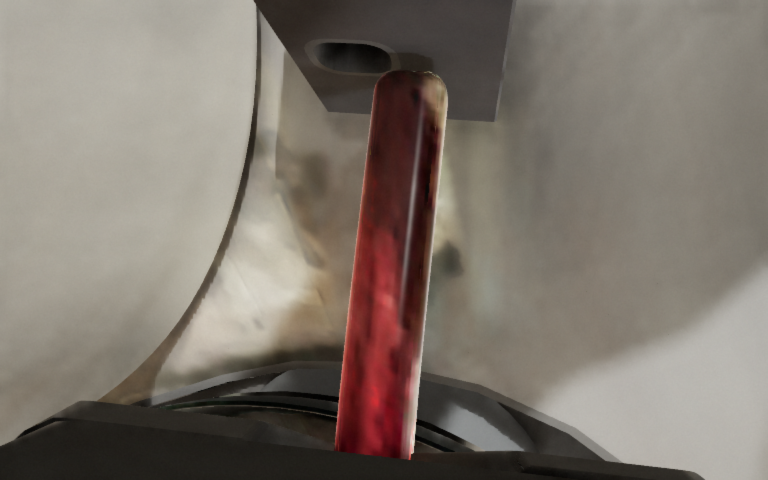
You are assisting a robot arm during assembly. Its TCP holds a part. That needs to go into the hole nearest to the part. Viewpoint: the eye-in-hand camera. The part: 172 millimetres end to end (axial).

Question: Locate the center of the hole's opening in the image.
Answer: (353, 58)
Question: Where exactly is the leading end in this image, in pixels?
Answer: (413, 74)
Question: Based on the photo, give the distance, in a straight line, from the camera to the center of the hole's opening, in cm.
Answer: 13.1 cm
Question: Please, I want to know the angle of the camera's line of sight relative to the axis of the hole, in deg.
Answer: 67°
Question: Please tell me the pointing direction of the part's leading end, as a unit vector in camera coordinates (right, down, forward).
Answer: [0.10, -0.99, 0.09]
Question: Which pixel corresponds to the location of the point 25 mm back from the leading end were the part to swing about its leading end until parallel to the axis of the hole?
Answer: (400, 191)
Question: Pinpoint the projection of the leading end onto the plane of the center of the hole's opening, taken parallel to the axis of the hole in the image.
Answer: (414, 62)
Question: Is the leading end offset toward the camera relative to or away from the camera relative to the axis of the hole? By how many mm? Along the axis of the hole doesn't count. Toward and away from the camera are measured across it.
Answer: Toward, 2.2 mm
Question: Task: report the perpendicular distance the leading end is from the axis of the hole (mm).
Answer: 13.2 mm
